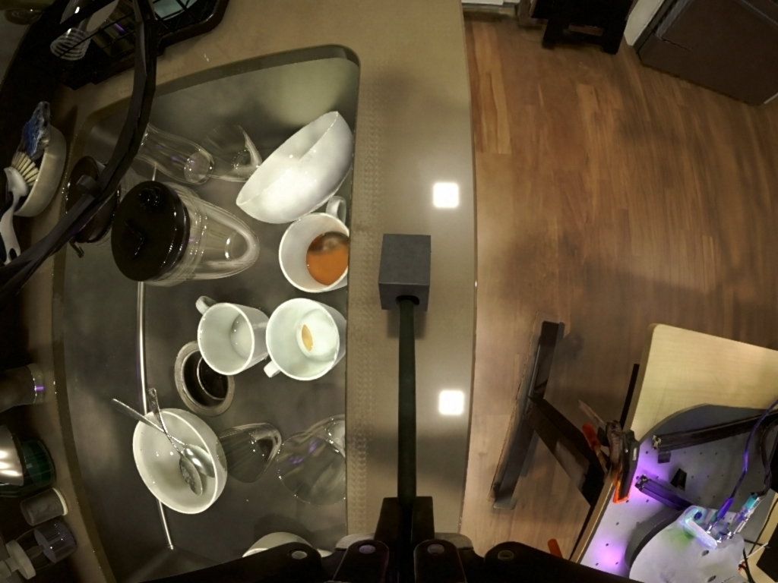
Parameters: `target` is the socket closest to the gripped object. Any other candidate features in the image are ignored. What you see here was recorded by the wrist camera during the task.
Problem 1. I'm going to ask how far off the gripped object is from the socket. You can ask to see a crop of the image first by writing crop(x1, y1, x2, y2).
crop(360, 270, 460, 370)
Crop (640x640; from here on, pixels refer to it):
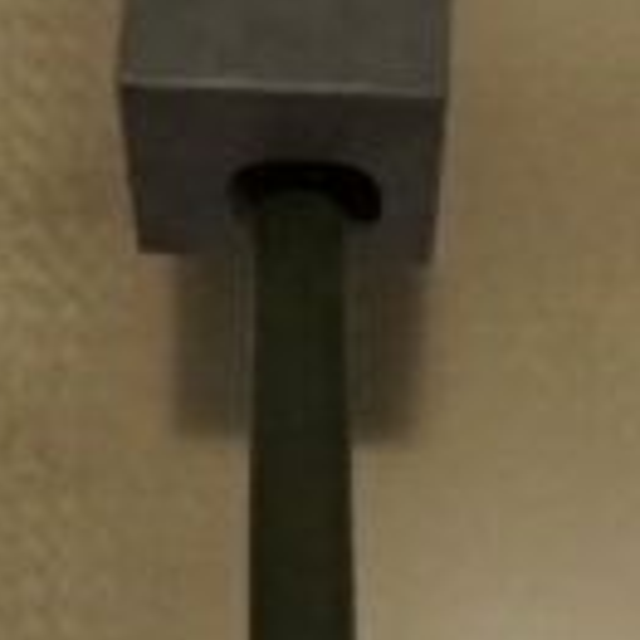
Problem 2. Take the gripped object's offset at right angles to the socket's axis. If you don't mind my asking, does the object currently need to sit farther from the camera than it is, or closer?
farther
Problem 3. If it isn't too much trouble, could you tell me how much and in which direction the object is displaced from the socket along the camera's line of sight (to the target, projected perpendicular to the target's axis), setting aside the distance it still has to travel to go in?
3 mm toward the camera
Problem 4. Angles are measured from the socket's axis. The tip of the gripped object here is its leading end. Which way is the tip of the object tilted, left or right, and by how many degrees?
Left, 3 degrees
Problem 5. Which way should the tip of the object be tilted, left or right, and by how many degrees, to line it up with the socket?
Right, 3 degrees
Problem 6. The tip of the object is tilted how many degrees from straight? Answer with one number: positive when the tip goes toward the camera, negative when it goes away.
-12°
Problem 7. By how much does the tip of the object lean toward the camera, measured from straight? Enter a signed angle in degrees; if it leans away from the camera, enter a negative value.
-12°
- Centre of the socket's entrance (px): (304, 201)
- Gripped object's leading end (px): (298, 213)
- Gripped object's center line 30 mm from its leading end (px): (301, 523)
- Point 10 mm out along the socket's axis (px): (297, 308)
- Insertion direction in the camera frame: [0.08, -0.86, 0.51]
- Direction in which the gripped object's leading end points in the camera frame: [0.02, -0.73, 0.68]
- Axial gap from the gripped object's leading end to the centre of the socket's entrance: 3 mm
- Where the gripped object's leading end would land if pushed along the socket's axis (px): (300, 182)
